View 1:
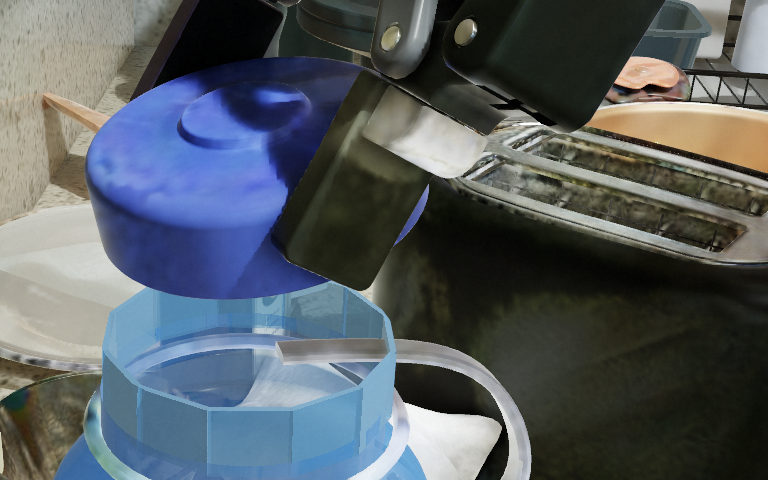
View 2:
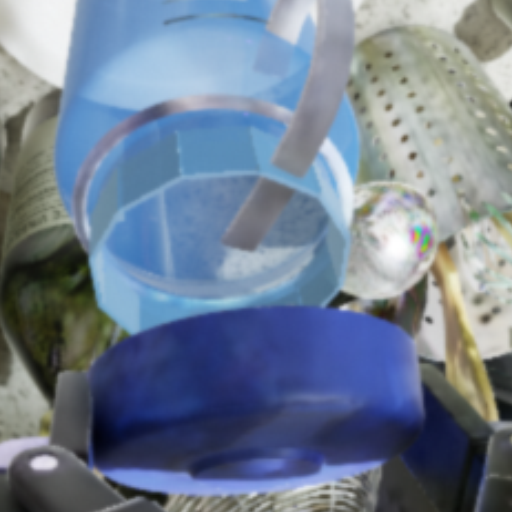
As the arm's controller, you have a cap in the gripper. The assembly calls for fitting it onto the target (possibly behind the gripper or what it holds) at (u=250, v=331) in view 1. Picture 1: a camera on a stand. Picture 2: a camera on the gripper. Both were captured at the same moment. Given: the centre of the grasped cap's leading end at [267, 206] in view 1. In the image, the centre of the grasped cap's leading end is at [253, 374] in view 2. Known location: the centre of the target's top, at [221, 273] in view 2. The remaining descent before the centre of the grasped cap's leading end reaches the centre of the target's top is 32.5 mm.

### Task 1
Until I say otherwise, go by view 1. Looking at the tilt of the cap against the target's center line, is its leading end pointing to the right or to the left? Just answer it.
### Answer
right

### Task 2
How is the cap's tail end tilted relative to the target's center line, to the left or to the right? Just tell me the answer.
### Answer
left

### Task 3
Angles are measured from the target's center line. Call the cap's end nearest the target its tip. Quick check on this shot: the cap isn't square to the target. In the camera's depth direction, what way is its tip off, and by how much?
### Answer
Away from the camera, 6°

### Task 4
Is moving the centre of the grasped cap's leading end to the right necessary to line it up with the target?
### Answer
no

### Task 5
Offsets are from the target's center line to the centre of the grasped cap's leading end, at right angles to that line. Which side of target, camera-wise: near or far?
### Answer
Near.

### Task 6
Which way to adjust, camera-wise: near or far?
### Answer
Far.
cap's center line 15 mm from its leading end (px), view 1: [252, 144]
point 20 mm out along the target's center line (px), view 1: [251, 252]
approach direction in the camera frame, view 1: [-0.06, 0.90, 0.43]
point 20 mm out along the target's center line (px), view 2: [229, 335]
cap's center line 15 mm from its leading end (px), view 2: [258, 438]
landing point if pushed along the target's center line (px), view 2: [236, 268]
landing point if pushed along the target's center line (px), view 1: [264, 337]
